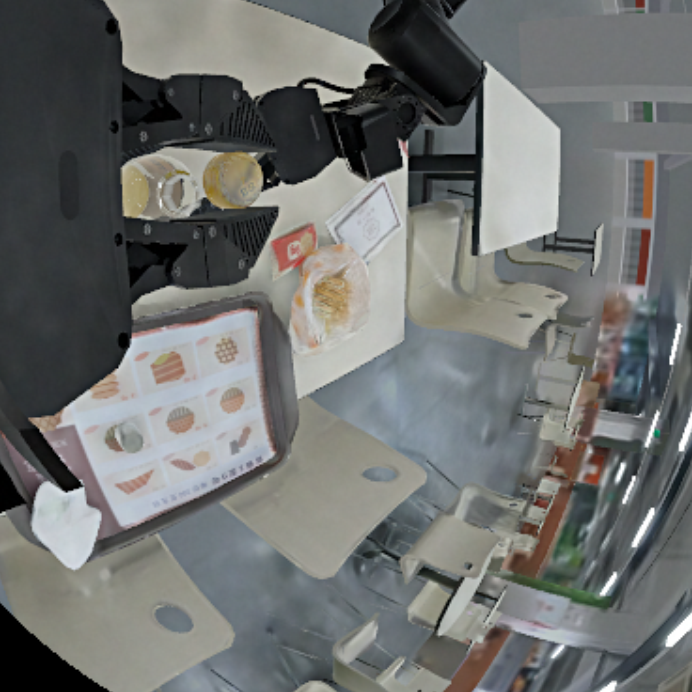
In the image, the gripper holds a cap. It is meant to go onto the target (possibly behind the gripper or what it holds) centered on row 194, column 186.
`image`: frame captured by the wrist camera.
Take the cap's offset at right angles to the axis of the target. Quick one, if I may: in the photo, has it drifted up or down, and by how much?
Up, 7 mm

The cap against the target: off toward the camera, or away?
away

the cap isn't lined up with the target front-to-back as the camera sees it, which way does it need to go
forward, toward the camera

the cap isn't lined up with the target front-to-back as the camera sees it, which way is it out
back, away from the camera
